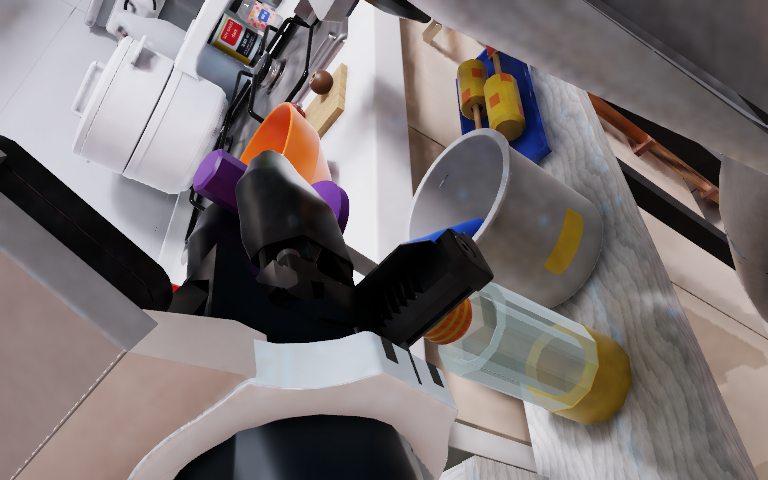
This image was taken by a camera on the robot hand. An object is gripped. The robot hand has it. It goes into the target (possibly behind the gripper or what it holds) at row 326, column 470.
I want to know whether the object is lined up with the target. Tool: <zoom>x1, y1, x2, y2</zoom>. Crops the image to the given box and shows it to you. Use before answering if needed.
<zoom>260, 160, 560, 460</zoom>
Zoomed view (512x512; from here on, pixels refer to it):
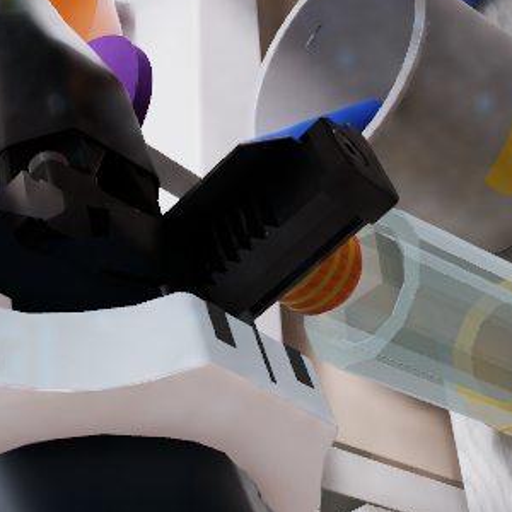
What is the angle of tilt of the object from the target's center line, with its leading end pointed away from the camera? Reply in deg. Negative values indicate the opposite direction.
10
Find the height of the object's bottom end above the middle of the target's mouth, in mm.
13.5 mm
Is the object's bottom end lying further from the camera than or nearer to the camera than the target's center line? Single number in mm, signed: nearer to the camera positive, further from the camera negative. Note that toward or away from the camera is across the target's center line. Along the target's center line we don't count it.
4.6
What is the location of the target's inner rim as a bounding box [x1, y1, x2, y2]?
[317, 225, 403, 346]
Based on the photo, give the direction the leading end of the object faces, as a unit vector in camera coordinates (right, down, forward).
[0.68, 0.45, 0.58]
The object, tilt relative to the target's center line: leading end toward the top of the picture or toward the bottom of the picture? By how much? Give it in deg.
down, 6°
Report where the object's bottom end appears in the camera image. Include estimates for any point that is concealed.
(329, 274)
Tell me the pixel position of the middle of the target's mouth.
(358, 284)
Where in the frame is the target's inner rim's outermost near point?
(397, 301)
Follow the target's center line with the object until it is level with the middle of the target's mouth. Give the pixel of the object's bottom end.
(367, 290)
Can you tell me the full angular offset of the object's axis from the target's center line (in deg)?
12°
